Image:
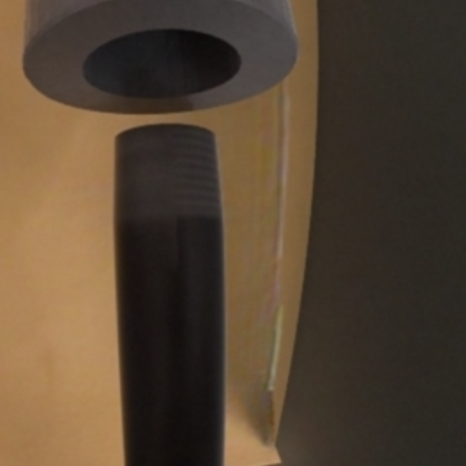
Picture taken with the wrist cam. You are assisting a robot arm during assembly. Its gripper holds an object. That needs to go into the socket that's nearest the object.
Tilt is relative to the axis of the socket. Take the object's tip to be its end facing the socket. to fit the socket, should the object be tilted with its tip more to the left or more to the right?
left
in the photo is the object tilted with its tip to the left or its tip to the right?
right
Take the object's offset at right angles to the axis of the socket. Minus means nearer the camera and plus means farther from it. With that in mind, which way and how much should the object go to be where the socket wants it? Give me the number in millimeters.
-15.8 mm
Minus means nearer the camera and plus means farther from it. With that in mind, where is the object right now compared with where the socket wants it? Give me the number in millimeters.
+15.8 mm
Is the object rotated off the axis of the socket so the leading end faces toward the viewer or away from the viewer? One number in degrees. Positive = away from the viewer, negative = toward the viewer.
-1
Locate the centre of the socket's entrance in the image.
(161, 68)
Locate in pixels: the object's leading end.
(165, 139)
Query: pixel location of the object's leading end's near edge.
(163, 123)
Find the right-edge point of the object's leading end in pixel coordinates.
(216, 138)
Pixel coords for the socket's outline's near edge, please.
(158, 28)
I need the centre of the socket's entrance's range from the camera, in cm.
7.2 cm
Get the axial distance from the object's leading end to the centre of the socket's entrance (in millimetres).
7.4
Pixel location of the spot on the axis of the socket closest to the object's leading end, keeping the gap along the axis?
(165, 109)
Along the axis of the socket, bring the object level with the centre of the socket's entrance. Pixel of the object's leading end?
(162, 104)
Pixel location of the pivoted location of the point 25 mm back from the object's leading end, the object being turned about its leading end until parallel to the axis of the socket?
(173, 268)
